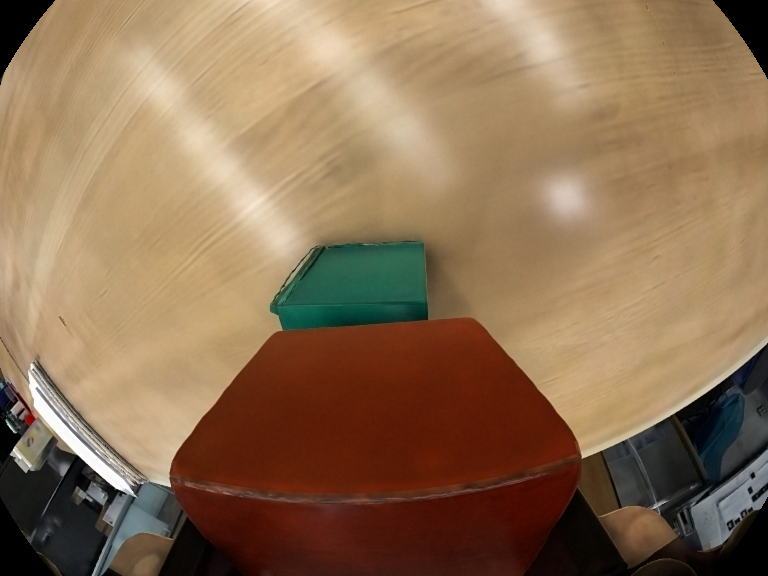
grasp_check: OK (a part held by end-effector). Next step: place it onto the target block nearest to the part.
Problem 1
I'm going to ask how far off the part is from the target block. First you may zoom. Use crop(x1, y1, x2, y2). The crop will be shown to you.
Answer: crop(100, 136, 540, 576)
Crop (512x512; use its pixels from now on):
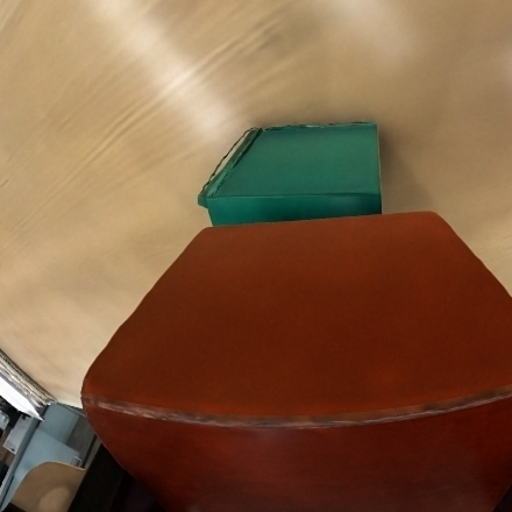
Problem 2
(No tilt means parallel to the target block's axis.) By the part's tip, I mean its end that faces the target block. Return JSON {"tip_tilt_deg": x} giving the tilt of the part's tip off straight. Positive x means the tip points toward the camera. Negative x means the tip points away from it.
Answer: {"tip_tilt_deg": -15.6}
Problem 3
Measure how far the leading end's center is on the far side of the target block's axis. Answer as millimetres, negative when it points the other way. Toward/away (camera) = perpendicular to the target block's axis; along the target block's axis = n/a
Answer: 0
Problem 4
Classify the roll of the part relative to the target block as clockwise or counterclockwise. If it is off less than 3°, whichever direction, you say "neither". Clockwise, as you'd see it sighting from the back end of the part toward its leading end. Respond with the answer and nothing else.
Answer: neither
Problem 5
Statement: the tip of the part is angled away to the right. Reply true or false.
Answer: false
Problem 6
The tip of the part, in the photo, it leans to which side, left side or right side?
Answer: left
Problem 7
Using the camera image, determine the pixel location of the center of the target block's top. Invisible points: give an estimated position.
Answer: (296, 265)
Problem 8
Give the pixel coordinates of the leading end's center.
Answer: (326, 315)
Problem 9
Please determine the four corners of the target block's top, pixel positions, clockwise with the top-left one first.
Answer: (196, 196), (382, 191), (382, 318), (238, 313)
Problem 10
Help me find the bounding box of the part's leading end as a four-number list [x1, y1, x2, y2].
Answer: [202, 207, 435, 386]
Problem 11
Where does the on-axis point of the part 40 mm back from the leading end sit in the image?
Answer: (330, 462)
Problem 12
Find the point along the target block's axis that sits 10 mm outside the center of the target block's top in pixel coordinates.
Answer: (289, 292)
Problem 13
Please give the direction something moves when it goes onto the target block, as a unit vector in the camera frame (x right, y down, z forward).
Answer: [0.09, -0.47, 0.88]
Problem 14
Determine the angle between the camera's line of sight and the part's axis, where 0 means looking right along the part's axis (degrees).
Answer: 36.3°
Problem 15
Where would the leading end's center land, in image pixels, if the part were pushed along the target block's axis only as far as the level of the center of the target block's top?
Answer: (332, 272)
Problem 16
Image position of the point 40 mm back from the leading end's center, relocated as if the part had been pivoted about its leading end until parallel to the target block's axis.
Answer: (302, 481)
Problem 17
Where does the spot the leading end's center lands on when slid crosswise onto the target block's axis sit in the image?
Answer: (286, 307)
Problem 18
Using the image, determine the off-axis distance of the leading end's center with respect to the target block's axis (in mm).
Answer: 10 mm
